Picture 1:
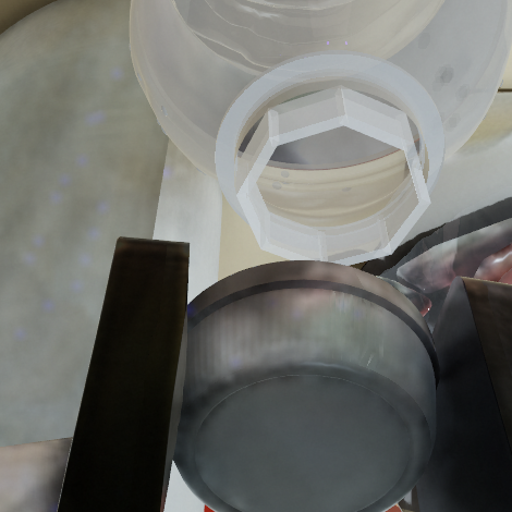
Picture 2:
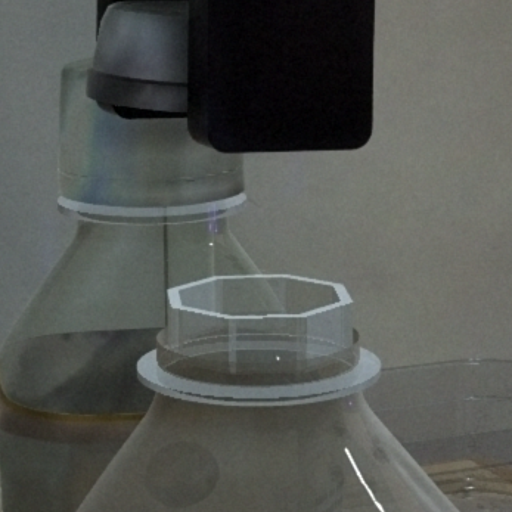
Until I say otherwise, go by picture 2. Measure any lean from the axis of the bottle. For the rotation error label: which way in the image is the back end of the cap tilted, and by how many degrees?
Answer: Right, 4°

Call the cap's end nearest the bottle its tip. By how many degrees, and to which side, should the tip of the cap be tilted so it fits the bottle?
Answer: 4° to the right

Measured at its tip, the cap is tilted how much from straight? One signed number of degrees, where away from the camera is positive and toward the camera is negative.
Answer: -2°

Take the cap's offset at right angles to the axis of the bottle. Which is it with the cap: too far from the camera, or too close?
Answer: Too far from the camera, 2 mm.

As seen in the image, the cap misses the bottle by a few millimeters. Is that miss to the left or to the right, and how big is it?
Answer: To the left, 7 mm

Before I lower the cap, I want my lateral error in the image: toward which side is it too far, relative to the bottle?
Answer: The left.
